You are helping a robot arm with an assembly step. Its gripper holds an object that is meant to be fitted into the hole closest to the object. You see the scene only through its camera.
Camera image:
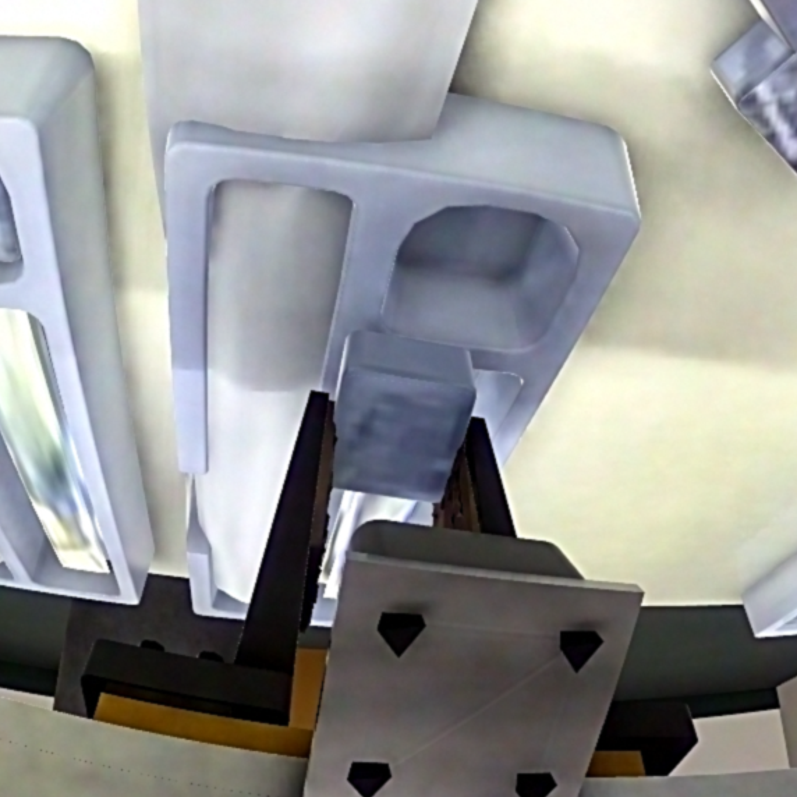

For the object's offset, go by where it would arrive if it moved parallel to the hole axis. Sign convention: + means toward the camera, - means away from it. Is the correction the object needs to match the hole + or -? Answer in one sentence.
The correction is +.
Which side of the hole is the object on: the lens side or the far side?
the far side
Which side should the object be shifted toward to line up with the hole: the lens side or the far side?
the lens side
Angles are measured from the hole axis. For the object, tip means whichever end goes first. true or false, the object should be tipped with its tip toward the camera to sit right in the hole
true
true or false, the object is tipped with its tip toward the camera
false
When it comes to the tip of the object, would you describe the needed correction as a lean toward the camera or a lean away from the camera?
Toward
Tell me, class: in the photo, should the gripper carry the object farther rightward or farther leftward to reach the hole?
It should carry it farther rightward.
